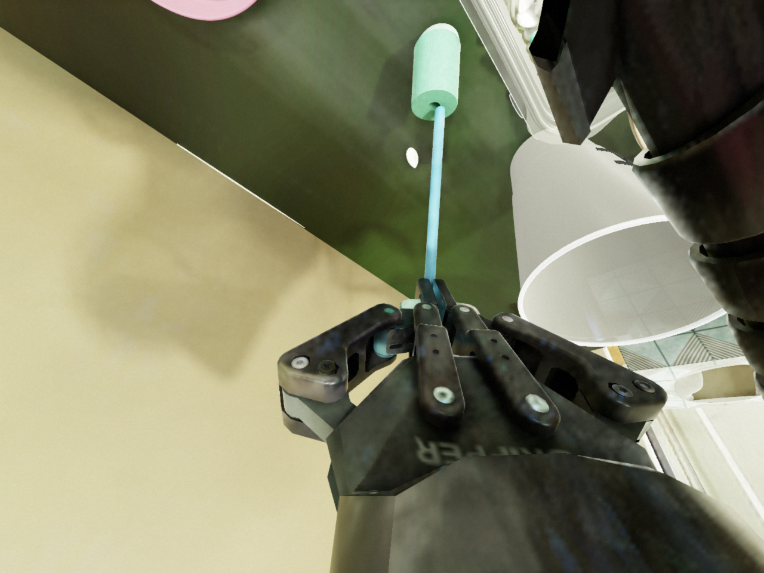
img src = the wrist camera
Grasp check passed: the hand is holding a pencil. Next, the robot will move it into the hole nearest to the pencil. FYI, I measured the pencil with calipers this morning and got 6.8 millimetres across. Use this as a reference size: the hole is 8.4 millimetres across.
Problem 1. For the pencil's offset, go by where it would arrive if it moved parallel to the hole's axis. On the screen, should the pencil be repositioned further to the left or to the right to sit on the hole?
It should be repositioned further to the left.

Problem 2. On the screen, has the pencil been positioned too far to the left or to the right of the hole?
It has been positioned too far to the right.

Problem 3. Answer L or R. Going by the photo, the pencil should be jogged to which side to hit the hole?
L

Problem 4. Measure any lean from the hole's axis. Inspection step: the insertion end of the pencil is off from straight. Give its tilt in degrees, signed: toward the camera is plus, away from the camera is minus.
-5.8°

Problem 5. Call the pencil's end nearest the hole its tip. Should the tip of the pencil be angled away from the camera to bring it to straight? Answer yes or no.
no

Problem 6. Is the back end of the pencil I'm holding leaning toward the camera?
Yes.
